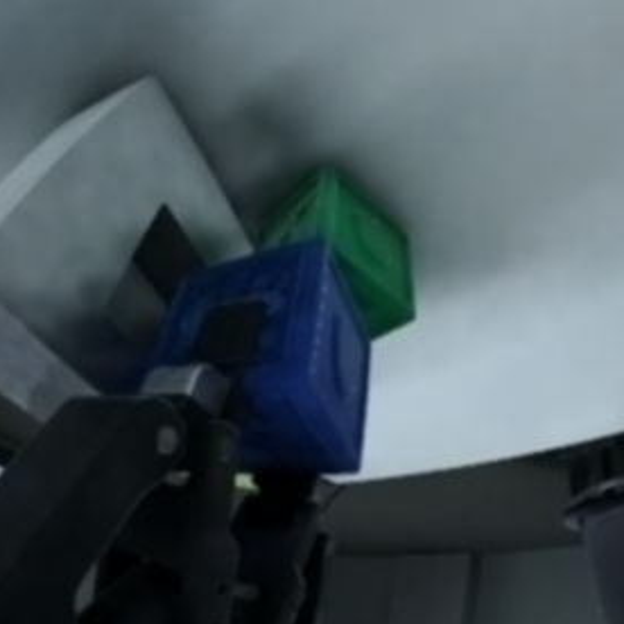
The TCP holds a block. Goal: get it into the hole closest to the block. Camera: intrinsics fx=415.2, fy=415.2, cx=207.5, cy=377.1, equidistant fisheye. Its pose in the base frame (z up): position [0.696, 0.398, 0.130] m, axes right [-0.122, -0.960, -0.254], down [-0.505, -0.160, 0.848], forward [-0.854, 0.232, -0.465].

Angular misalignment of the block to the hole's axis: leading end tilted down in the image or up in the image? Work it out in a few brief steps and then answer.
Leading end at [202, 377]
50 mm back along its center line: [337, 362]
If it were straight, that would be at [341, 372]
The difference has a component of 11.3 px up in the image
At about 3.29 px/mm, that's 11.3 / 3.29 = 3.4 mm
Its rear end leans asin(3.4 / 50) = 4° that way, so its leading end points down in the image
Final answer: down

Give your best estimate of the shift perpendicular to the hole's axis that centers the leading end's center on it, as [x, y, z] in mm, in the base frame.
[17.3, 6.5, -20.3]

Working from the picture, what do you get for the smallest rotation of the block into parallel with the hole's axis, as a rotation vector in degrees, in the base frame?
[0, 0, -6]

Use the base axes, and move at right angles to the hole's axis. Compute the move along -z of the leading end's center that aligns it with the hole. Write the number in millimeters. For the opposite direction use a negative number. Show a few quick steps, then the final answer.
Move down in the image ≈ -27.4 mm, along [-0.59, -0.22, 0.77]
Move farther from the camera ≈ -1.4 mm, along [-0.72, -0.27, -0.63]
z: -27.4 × 0.77 + -1.4 × -0.63 = -20.2 mm
Final answer: 20.2

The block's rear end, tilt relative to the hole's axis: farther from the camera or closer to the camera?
closer

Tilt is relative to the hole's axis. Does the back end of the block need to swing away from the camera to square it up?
Yes

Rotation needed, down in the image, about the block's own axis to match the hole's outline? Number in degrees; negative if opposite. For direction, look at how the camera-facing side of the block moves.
0

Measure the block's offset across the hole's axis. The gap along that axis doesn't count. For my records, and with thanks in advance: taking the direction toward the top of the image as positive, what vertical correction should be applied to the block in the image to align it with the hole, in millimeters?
+27.4 mm

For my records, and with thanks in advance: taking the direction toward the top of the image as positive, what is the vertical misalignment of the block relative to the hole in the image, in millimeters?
-27.4 mm
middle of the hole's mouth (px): [177, 303]
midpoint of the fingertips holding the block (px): [278, 351]
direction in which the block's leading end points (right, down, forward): [-0.81, 0.09, 0.58]
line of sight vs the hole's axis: 56°
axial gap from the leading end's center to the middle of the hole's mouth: 7.0 mm
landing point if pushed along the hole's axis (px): [186, 377]
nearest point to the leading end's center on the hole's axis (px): [193, 300]
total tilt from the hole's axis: 6°
